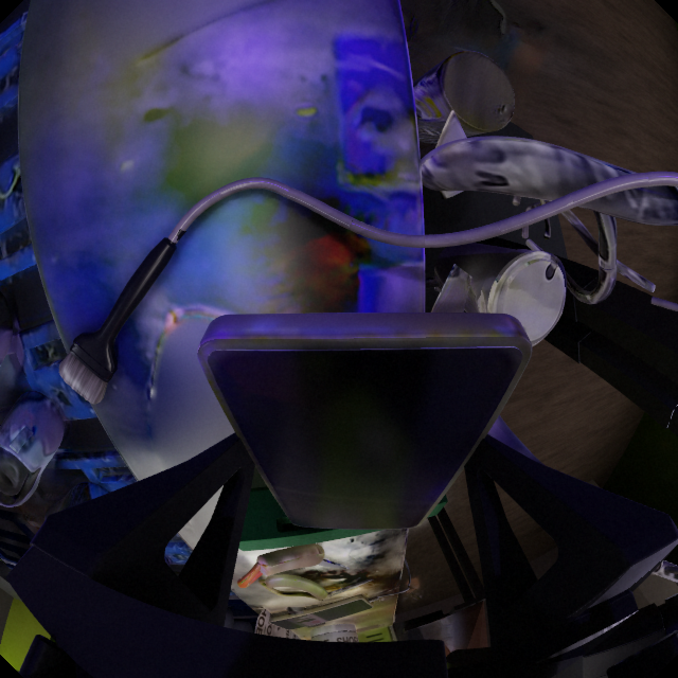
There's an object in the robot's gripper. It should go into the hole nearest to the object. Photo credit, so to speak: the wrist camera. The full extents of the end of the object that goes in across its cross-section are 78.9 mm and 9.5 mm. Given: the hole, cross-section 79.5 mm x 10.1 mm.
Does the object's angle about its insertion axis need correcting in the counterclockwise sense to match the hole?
Yes.
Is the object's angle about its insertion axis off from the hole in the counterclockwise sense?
No.
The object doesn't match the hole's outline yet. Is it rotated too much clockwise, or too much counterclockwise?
It's rotated too much clockwise.
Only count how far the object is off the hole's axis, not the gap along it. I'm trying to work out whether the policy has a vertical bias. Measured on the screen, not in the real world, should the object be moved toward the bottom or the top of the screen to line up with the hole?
Top
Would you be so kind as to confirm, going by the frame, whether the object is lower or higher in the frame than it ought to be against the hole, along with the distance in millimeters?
Lower, 5.0 mm
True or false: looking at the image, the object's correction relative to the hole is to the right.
False
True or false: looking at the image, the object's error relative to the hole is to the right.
True
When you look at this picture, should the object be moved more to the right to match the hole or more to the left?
left
